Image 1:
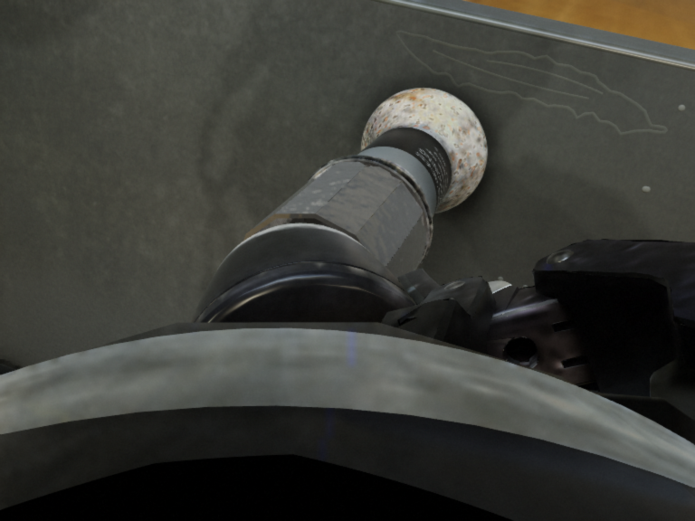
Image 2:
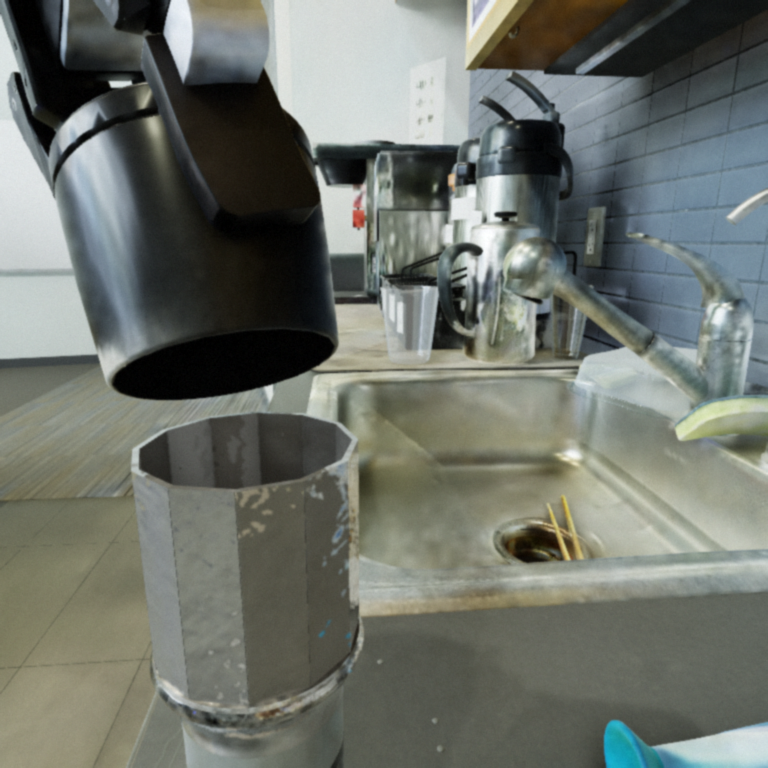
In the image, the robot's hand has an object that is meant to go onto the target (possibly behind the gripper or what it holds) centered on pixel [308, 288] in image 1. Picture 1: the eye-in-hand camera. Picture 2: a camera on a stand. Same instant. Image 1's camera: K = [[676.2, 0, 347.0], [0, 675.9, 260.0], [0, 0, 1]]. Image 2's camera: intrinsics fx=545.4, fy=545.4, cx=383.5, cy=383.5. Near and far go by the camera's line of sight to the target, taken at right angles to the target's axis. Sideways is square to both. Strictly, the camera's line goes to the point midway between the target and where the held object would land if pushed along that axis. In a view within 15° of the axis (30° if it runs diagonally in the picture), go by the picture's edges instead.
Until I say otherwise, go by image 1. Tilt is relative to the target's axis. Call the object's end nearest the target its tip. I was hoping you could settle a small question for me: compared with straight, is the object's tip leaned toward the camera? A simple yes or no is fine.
No

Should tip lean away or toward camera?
toward

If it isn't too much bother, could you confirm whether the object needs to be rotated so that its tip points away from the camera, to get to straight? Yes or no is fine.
No

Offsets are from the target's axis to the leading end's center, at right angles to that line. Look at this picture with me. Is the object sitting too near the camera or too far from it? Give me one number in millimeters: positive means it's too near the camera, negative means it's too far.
+4.8 mm

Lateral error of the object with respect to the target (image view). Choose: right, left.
Right

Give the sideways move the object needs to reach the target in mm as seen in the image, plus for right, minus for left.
-2.0 mm

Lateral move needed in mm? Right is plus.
-2.0 mm

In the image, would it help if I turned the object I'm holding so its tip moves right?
Yes

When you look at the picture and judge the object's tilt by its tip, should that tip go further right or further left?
The tip should go further right.
